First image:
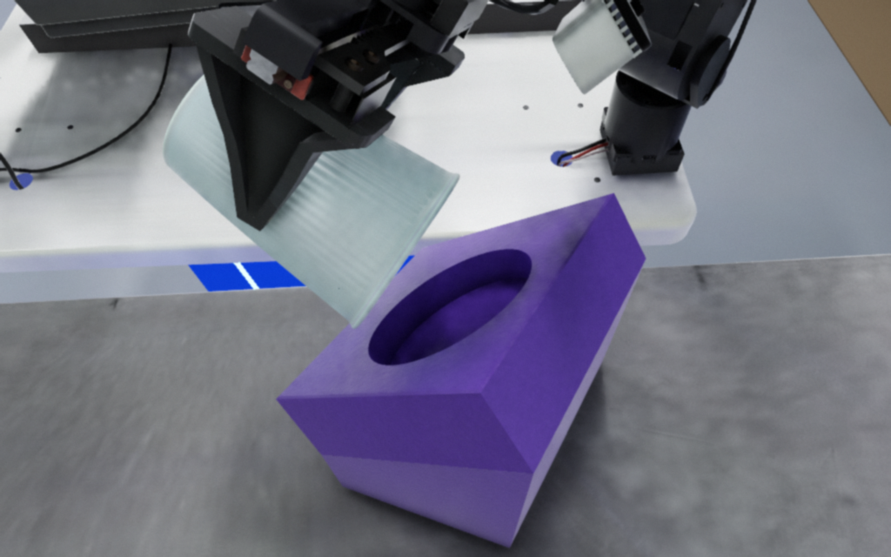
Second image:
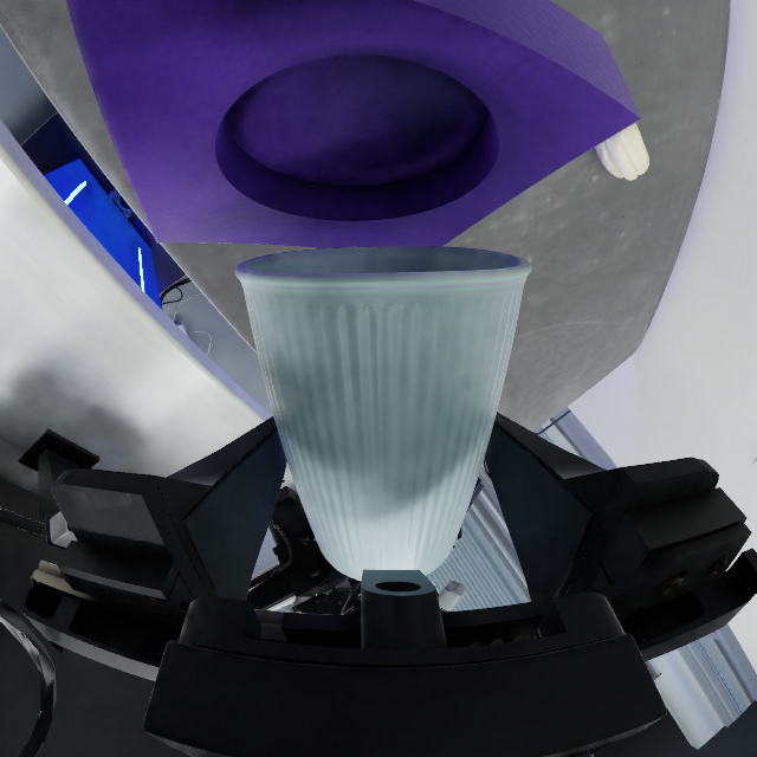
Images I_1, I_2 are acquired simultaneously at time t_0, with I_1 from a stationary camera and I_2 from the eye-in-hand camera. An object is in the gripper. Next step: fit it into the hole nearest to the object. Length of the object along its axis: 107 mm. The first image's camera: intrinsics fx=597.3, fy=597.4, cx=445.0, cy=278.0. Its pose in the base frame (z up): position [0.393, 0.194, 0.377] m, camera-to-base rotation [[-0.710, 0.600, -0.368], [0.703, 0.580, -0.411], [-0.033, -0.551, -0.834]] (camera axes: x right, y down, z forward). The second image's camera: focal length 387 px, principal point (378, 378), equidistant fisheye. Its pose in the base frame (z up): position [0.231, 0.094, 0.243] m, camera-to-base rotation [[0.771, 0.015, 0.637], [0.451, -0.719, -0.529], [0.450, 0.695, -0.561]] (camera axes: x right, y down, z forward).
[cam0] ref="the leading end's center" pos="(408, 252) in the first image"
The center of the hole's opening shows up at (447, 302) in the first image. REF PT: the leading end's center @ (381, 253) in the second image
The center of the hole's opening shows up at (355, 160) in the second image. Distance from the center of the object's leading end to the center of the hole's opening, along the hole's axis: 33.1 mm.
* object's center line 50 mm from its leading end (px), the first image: (315, 188)
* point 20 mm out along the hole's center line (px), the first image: (426, 268)
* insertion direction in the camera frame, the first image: [0.51, 0.80, 0.33]
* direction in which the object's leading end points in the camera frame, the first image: [0.82, 0.57, 0.10]
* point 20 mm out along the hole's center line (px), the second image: (355, 214)
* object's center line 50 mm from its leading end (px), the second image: (383, 410)
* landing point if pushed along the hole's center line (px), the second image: (379, 158)
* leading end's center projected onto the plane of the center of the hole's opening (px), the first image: (445, 309)
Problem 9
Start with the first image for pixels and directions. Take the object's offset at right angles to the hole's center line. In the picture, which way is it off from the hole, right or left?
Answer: left
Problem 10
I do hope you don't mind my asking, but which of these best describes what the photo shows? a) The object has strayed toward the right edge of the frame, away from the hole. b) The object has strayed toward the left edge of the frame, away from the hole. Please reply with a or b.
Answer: b
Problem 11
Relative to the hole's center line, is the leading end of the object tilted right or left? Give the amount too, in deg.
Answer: right, 23°
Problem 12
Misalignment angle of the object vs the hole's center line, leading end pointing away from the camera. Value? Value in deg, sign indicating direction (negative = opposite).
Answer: -13
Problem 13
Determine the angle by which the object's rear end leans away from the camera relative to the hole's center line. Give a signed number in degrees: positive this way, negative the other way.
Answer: 13
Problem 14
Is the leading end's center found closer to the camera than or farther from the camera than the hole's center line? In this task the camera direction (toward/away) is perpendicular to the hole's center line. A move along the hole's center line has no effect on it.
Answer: closer
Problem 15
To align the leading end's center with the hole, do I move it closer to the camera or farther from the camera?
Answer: farther
